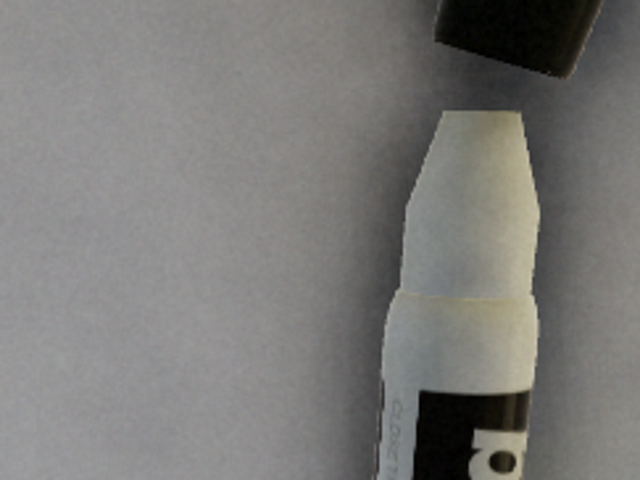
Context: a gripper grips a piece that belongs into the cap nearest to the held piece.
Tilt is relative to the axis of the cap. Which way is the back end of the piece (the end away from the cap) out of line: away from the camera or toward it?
Toward it
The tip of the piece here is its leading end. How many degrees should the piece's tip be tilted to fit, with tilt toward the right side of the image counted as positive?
14°
